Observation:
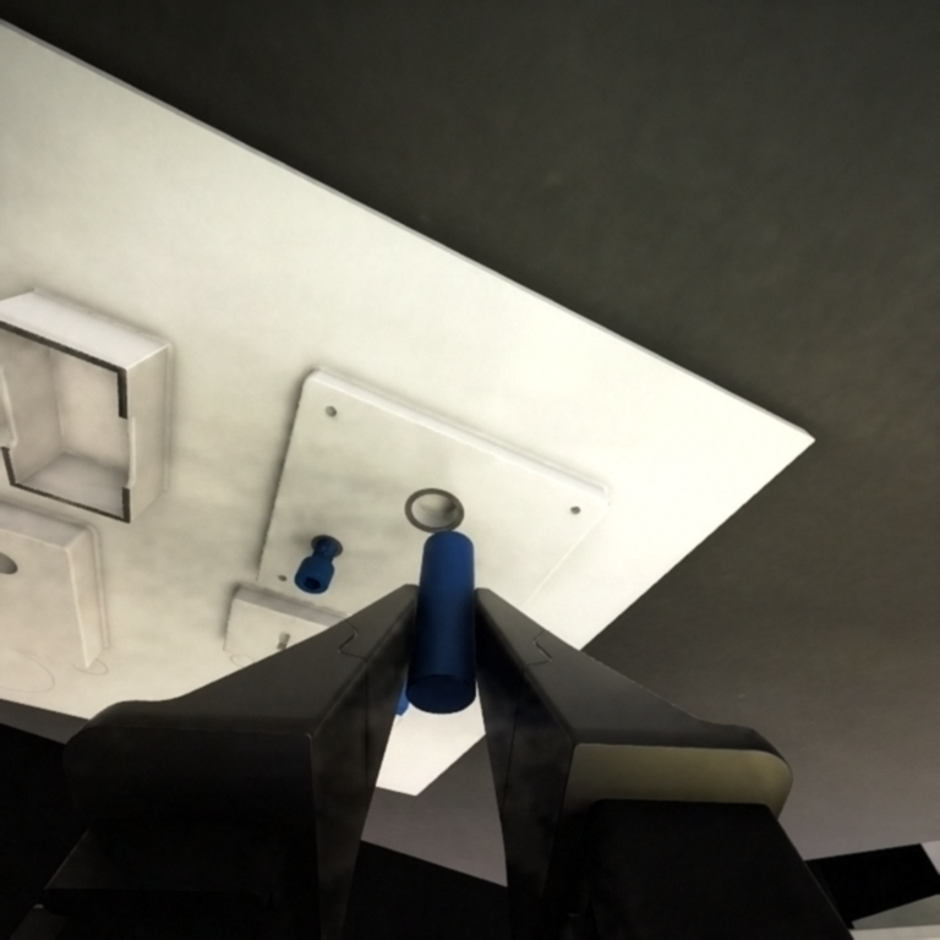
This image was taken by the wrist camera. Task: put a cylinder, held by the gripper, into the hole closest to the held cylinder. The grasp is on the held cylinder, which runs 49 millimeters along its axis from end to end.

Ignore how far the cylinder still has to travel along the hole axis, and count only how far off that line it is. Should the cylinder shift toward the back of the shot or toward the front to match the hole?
Toward the back

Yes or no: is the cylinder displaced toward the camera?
Yes

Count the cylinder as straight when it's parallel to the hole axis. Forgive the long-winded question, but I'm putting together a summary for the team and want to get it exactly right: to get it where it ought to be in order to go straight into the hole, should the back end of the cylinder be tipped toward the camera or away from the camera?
Away

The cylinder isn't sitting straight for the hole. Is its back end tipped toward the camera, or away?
Toward

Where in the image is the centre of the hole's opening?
(434, 512)

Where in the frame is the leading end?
(448, 548)

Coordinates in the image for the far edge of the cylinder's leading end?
(445, 566)

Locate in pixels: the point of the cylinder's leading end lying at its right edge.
(473, 551)

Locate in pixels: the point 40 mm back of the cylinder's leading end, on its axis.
(442, 660)

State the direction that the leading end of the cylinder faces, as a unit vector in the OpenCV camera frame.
[0.00, -0.55, 0.84]

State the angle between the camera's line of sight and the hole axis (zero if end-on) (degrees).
42°

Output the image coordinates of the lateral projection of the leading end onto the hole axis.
(426, 554)

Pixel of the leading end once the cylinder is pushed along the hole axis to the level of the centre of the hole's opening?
(454, 506)

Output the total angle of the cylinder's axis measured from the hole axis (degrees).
4°
